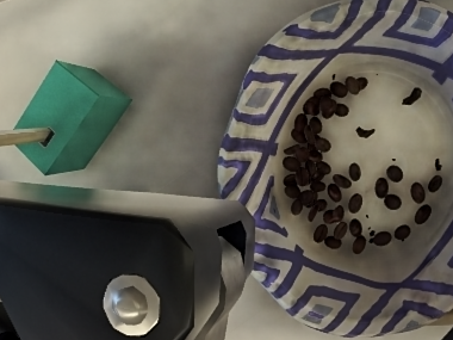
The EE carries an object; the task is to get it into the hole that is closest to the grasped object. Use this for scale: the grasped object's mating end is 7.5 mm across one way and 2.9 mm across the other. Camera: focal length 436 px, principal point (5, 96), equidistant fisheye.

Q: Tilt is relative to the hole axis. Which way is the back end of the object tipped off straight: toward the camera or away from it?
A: The back end is tipped toward the camera.
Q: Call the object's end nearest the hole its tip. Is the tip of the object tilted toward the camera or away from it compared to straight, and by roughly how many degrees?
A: Away from the camera, 3°
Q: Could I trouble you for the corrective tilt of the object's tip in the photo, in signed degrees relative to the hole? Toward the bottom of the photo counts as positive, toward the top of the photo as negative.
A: +2°
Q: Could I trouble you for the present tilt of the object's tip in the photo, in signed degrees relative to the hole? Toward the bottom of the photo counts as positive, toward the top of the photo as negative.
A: -2°
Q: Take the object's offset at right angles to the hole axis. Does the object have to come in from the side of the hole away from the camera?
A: No
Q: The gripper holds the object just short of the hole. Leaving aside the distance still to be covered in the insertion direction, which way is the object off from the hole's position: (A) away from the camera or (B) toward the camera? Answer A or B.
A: B
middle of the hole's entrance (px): (46, 137)
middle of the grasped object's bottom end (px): (45, 134)
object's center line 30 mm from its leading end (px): (12, 137)
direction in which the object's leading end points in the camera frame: [0.57, 0.02, 0.82]
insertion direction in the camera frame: [0.62, 0.06, 0.78]
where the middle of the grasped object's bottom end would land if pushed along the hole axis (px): (49, 134)
